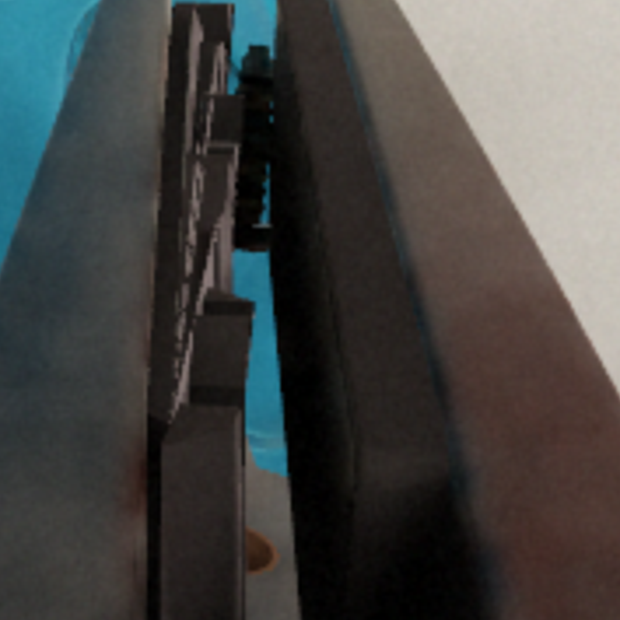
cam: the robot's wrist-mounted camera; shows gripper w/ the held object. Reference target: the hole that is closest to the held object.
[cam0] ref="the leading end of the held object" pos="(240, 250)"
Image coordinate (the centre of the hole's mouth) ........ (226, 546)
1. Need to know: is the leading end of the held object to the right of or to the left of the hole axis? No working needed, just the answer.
Left

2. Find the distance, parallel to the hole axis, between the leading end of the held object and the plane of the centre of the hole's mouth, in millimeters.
20.6 mm

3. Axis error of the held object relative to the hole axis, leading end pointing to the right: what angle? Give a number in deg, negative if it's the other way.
+7

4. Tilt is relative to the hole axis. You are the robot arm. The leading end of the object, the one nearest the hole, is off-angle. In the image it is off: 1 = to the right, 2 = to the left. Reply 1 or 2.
1

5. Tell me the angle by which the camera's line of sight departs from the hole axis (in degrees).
58°

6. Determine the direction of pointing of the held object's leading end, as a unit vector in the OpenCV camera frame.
[-0.11, 0.99, 0.03]

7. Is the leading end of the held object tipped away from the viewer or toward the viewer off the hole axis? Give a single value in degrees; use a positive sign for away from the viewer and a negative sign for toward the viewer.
-13

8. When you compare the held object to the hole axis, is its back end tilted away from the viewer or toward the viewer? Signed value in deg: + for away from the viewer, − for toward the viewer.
+13

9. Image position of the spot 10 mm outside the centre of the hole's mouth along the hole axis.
(259, 424)

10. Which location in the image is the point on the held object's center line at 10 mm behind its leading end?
(257, 100)

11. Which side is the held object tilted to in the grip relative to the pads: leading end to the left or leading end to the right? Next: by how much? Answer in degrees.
Left, 6°

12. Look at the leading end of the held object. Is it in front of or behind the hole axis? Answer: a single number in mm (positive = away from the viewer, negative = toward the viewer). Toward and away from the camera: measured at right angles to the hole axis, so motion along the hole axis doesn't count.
+3.2

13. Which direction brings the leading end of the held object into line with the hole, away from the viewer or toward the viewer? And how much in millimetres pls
Toward, 3.2 mm

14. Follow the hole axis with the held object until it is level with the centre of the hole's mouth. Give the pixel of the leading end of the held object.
(178, 510)
